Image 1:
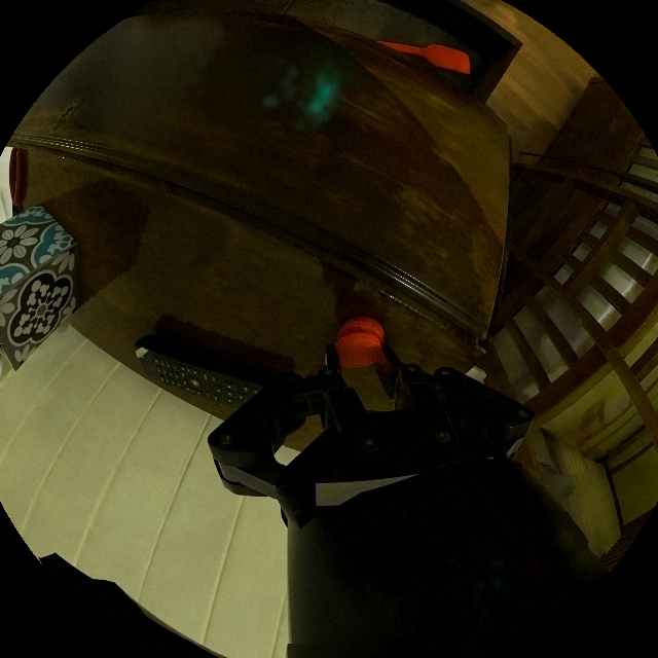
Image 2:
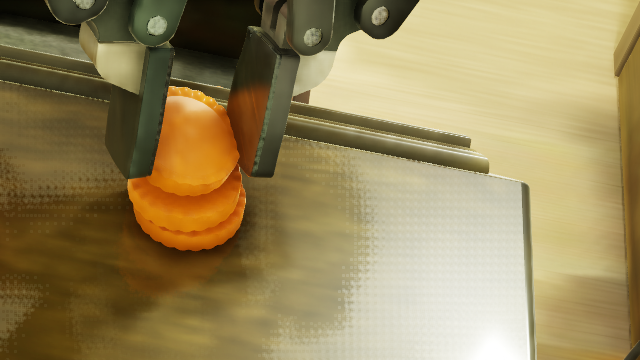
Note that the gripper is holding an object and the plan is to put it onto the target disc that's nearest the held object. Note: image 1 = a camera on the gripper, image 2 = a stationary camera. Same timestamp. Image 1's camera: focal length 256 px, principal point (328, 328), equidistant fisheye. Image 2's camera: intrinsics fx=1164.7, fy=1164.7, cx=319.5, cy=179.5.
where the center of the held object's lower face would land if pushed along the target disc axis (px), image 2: (176, 164)
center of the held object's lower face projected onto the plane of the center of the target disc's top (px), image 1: (357, 339)

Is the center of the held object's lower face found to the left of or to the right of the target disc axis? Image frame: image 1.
left

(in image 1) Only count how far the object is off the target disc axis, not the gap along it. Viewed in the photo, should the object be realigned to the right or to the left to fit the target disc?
Right
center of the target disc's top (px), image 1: (359, 344)

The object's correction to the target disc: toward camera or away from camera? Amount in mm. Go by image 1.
Away from camera, 4 mm.

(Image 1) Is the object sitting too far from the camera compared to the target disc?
No
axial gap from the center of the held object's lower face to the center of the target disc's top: 7 mm
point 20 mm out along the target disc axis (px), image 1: (358, 364)
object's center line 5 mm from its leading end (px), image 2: (184, 137)

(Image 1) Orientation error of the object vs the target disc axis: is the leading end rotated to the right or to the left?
left
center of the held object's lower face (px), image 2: (179, 146)
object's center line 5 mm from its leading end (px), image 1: (357, 353)
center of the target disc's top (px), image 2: (186, 173)
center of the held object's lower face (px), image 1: (357, 346)

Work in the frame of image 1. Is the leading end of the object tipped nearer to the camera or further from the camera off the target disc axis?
nearer

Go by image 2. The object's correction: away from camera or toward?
Toward the camera.

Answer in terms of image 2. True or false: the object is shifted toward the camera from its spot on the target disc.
False

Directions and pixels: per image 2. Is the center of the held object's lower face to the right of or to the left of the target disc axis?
left

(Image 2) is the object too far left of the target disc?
yes
